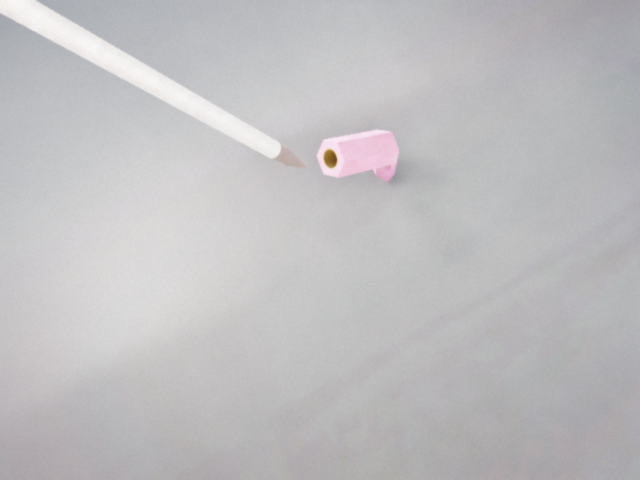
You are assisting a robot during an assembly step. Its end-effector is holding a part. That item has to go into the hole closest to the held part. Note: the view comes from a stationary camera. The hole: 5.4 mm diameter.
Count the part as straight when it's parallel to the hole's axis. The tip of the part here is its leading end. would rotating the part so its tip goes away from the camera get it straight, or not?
no
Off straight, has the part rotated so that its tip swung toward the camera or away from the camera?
Away from the camera
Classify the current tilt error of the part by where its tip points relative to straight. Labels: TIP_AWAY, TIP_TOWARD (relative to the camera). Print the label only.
TIP_AWAY
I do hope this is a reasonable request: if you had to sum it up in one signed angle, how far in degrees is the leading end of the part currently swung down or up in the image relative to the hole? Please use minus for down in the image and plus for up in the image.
-26°
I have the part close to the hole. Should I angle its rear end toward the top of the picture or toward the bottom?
Bottom
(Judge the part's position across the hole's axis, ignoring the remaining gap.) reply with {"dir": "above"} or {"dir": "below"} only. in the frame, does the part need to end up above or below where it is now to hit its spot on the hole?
{"dir": "above"}
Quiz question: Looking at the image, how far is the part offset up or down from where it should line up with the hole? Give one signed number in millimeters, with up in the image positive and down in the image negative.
-1 mm
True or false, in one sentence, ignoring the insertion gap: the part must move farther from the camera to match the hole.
True, it must move farther from the camera.
